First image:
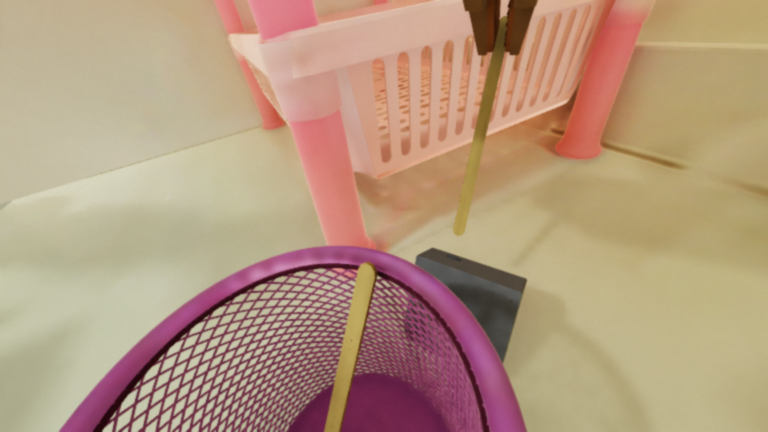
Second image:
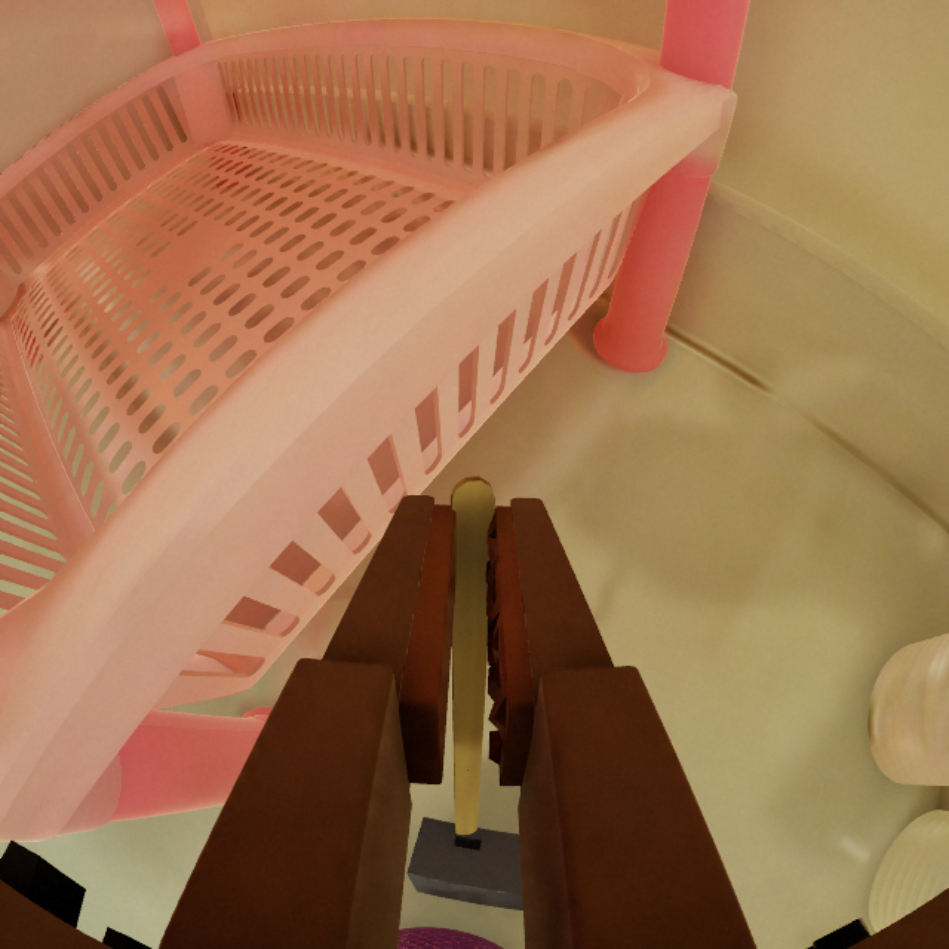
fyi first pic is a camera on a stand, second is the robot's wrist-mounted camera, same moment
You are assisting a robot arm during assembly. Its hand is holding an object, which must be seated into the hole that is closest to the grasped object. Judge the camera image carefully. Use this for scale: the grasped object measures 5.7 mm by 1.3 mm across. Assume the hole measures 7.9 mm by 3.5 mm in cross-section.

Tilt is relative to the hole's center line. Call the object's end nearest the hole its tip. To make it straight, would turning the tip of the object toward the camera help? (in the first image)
No
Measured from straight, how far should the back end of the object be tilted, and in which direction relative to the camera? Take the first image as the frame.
8°, toward the camera
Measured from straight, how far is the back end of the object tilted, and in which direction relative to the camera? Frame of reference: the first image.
8°, away from the camera
